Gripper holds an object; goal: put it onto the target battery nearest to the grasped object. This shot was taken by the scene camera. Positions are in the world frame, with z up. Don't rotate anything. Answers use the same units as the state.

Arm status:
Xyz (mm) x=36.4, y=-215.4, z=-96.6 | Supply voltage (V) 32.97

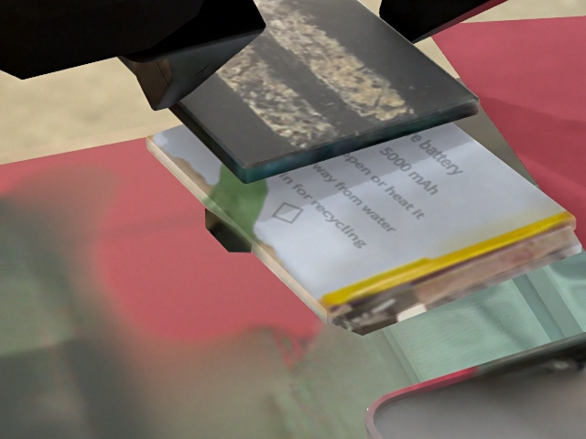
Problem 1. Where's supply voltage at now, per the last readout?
32.97 V
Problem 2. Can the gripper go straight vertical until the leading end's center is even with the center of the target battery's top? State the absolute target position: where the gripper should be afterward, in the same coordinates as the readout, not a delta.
x=36.4, y=-215.4, z=-103.1
